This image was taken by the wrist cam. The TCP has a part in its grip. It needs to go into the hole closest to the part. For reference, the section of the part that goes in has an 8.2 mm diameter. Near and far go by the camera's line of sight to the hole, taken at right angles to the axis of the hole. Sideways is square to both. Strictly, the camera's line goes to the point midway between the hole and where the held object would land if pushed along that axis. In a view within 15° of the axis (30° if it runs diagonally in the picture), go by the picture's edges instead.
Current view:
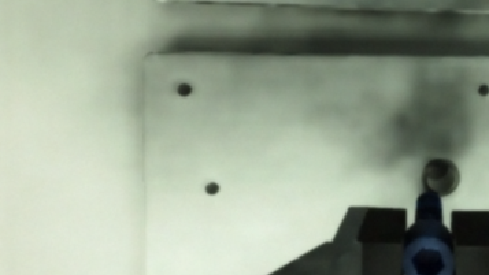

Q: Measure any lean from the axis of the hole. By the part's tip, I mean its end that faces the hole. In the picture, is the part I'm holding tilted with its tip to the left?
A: No

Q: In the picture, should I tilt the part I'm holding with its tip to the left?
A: Yes

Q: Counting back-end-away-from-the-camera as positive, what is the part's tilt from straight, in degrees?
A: -3 degrees

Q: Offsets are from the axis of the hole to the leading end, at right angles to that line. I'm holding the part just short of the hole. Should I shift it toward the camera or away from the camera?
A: I should shift it toward the camera.

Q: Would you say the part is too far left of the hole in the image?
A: Yes

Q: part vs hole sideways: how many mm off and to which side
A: 6 mm, left
